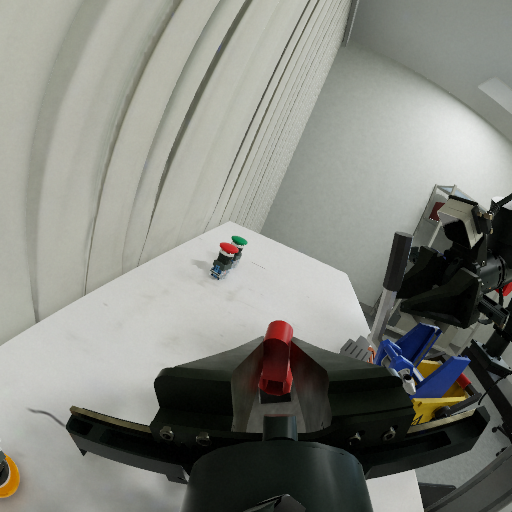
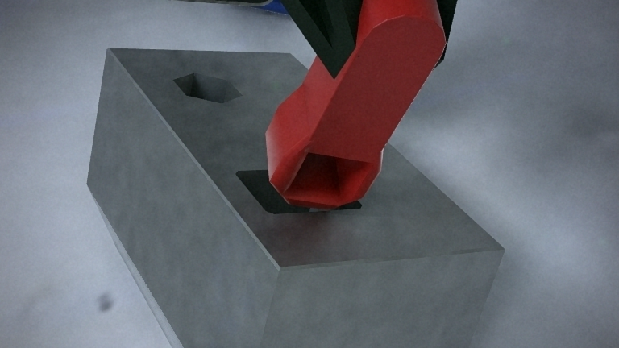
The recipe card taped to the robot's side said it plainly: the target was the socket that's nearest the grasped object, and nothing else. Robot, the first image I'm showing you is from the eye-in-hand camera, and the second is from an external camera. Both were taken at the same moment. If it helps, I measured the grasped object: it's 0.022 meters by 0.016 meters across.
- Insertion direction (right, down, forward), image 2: [-0.23, 0.87, 0.44]
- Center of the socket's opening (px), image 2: (298,189)
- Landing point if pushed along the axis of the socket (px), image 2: (301,194)
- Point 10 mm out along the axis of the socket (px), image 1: (275,387)
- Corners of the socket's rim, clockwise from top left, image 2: (232,171), (325,167), (365,208), (268,214)
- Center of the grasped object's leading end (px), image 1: (275,387)

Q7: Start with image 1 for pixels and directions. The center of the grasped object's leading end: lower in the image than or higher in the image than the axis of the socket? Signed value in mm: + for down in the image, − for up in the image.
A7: -2.0

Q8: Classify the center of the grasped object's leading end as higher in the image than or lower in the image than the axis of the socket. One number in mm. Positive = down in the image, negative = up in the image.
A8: -2.0
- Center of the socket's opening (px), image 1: (275,390)

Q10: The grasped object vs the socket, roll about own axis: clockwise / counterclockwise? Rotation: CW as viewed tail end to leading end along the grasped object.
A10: Clockwise

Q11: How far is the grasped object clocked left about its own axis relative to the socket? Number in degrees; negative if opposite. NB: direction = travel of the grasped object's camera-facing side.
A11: 16
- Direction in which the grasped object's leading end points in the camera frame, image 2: [-0.34, 0.61, 0.71]
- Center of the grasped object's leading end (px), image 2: (305,182)

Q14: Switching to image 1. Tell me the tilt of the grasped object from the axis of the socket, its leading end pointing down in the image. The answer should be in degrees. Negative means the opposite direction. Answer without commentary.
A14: 23

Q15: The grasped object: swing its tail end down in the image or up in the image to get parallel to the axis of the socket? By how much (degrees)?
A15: 23° down
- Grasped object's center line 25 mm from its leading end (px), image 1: (276,365)
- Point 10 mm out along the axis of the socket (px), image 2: (308,150)

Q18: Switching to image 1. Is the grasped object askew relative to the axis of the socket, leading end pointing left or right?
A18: Left

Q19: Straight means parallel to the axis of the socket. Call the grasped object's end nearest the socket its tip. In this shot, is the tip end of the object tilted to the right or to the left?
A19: It's tilted to the left.
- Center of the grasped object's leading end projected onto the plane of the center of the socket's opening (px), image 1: (275,387)

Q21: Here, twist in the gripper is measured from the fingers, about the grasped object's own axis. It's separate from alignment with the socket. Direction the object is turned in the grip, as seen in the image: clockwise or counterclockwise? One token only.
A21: clockwise
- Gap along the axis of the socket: 3.1 mm
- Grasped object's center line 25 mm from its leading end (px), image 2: (346,109)

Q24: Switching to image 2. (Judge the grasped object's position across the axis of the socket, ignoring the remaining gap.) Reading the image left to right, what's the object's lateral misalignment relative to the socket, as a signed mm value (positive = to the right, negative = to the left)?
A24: +0.9 mm
